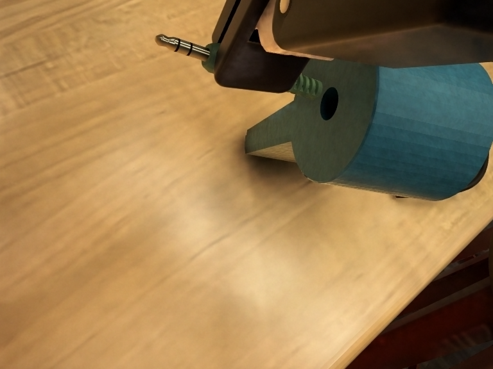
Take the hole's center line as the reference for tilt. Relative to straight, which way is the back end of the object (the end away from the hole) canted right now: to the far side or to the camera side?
Camera side
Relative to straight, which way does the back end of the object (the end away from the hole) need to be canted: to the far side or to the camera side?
Far side
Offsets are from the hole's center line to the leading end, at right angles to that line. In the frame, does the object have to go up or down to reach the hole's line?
It has to go down in the frame.
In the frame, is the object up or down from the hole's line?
It's up from the line in the frame.
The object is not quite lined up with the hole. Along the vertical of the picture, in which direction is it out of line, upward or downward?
Upward
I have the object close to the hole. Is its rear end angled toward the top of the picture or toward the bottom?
Top
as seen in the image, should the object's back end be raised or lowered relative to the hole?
it should be lowered.
